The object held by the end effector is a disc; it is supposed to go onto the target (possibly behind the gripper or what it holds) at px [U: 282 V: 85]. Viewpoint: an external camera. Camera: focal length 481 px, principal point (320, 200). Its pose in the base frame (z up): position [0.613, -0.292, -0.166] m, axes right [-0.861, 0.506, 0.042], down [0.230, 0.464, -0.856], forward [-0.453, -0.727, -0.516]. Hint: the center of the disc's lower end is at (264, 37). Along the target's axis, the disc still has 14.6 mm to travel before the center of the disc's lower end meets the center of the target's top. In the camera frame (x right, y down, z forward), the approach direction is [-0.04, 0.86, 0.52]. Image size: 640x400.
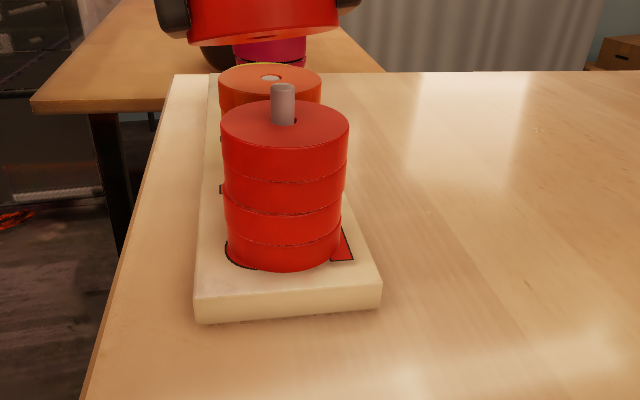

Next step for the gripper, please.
Tilt the disc's upper end 8 deg right and 16 deg to the near side, pivoting on its leading end. Shift the disc 4.5 mm right and 7.4 mm to the far side. Then push it straight on.

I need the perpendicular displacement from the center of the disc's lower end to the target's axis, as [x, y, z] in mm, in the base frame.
[-7.3, -4.7, 0.0]

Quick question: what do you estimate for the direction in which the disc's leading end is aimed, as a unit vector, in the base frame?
[0.00, 0.30, -0.95]

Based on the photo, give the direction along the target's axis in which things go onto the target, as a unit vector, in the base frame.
[0.00, 0.00, -1.00]

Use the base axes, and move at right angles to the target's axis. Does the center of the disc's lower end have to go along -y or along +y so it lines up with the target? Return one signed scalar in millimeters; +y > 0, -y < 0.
-4.7
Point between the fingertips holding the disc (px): (263, 26)
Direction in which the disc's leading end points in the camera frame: [0.12, 0.96, 0.27]
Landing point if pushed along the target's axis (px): (265, 94)
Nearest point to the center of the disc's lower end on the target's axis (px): (282, 31)
